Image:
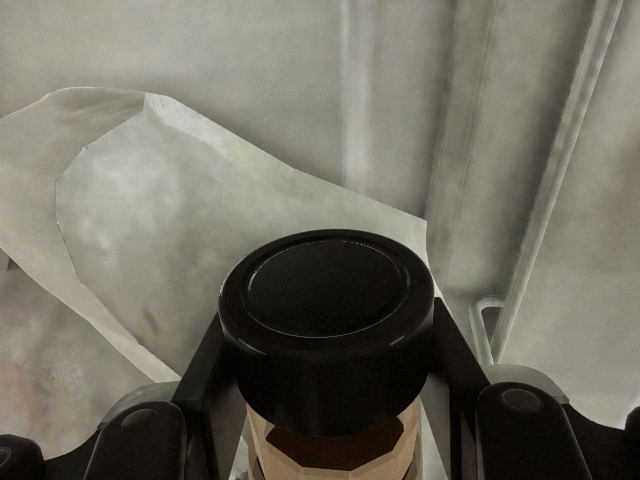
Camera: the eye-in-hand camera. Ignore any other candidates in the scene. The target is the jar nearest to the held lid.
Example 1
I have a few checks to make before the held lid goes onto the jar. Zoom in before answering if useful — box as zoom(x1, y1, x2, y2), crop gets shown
zoom(110, 130, 460, 480)
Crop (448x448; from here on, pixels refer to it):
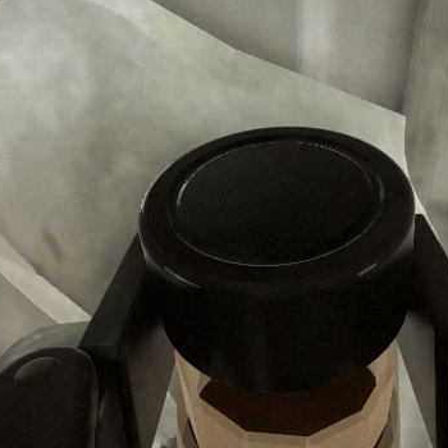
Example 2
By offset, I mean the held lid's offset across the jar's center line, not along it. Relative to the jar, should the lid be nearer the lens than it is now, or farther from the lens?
Nearer
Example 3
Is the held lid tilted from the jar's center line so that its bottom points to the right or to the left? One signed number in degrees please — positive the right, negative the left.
+4
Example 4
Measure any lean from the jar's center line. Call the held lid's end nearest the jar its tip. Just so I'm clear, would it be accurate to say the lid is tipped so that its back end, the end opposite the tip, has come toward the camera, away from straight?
No
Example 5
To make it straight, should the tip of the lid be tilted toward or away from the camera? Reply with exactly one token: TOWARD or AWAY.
AWAY
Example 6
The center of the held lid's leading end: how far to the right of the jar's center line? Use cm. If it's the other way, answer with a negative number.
-0.1
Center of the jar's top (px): [286, 334]
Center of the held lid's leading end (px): [283, 282]
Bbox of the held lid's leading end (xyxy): [161, 207, 409, 393]
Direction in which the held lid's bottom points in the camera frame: [0.08, 0.86, 0.50]
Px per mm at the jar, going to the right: 5.8
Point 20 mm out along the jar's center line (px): [286, 251]
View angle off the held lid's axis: 45 deg
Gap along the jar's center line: 0.5 cm
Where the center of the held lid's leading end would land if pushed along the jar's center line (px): [283, 301]
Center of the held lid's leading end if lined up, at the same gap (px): [286, 314]
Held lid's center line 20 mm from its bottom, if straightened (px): [282, 195]
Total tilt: 5 deg
